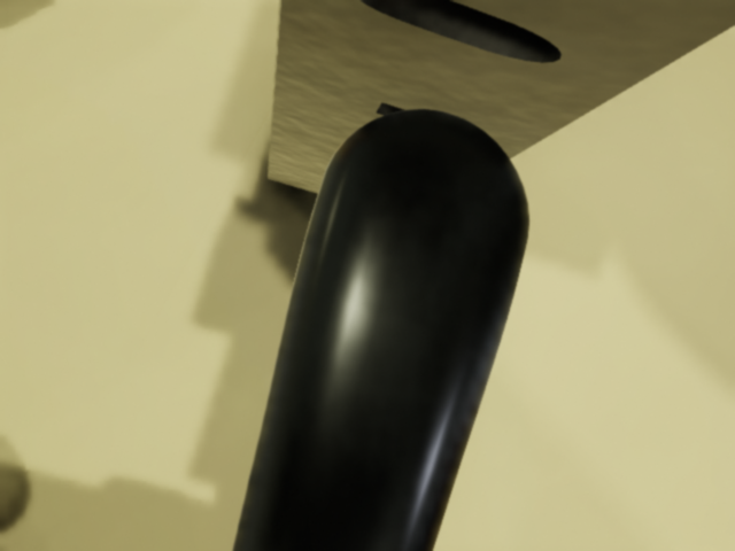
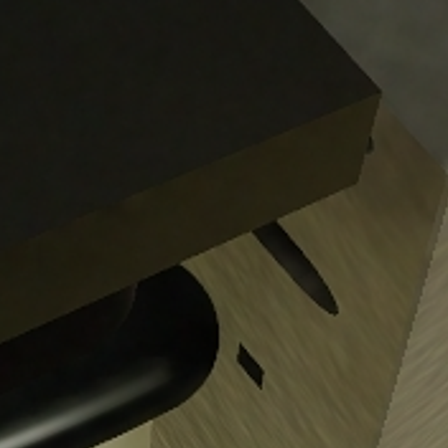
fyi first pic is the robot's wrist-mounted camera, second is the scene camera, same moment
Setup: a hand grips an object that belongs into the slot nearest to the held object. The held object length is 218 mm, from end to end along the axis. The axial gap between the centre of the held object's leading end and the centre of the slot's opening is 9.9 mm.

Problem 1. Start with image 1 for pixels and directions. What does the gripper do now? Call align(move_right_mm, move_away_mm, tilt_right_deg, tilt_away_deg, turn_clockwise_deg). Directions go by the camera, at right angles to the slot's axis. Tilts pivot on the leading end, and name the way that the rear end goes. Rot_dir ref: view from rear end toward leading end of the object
align(-1.9, 0.6, 0, 5, 0)
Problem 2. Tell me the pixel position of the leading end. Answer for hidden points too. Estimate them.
(451,115)
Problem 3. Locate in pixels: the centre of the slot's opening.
(456,22)
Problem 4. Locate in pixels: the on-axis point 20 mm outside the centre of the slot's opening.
(408,206)
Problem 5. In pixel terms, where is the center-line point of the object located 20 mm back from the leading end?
(404,305)
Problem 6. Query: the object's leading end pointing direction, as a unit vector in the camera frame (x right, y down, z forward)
[0.25, -0.95, 0.19]
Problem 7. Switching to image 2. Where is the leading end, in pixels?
(201,285)
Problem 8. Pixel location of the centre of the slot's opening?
(269,233)
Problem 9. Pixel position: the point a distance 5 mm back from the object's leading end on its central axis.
(160,305)
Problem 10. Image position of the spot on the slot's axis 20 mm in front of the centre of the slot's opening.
(107,325)
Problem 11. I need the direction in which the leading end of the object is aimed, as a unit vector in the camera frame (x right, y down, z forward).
[0.72, -0.42, 0.55]
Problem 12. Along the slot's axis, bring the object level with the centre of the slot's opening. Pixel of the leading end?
(280,240)
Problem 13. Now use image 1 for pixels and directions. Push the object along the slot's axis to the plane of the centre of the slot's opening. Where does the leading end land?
(475,24)
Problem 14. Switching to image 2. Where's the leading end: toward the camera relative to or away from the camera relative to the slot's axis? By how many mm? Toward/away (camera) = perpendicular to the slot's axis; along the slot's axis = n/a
1.6 mm toward
